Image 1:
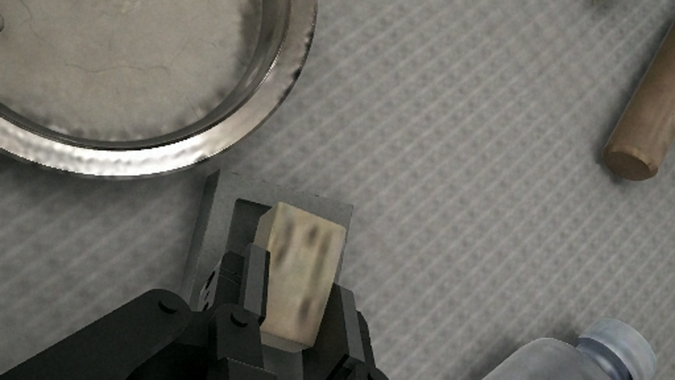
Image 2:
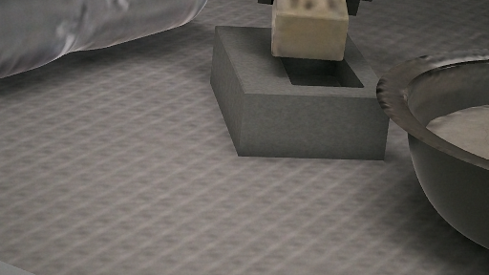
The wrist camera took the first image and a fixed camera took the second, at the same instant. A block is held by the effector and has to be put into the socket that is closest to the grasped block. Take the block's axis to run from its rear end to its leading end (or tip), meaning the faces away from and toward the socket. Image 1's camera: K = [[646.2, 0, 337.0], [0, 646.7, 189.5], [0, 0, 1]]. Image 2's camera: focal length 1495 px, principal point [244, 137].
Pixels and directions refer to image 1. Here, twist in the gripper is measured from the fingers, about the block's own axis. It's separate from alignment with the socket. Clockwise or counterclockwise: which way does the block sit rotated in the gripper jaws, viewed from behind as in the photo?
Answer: Counterclockwise
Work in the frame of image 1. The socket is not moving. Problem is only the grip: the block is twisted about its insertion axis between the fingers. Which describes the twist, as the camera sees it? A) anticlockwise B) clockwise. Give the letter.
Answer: A
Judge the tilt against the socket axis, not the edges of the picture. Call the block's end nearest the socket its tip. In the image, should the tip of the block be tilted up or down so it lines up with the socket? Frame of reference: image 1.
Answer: up
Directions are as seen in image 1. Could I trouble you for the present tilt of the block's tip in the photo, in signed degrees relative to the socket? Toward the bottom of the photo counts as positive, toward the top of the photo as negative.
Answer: +13°
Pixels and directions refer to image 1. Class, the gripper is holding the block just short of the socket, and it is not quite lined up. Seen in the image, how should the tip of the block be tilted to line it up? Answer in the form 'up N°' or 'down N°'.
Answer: up 13°
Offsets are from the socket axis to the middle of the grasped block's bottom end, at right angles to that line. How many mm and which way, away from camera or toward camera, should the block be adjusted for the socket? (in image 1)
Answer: 4.2 mm toward the camera.
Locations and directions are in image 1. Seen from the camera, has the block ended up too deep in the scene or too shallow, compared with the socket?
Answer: Too deep
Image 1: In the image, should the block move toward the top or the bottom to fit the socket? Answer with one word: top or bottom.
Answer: top
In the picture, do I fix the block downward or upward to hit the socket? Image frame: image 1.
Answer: Fix it upward in the picture.
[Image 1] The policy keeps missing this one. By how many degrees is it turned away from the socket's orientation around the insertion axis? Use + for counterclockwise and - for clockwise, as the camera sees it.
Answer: -7°
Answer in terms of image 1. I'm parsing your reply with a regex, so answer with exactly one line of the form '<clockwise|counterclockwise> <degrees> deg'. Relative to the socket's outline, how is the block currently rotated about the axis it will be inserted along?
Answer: clockwise 7 deg
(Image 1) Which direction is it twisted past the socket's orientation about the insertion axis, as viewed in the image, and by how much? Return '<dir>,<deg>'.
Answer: clockwise,7
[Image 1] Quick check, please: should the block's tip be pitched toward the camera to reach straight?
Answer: No
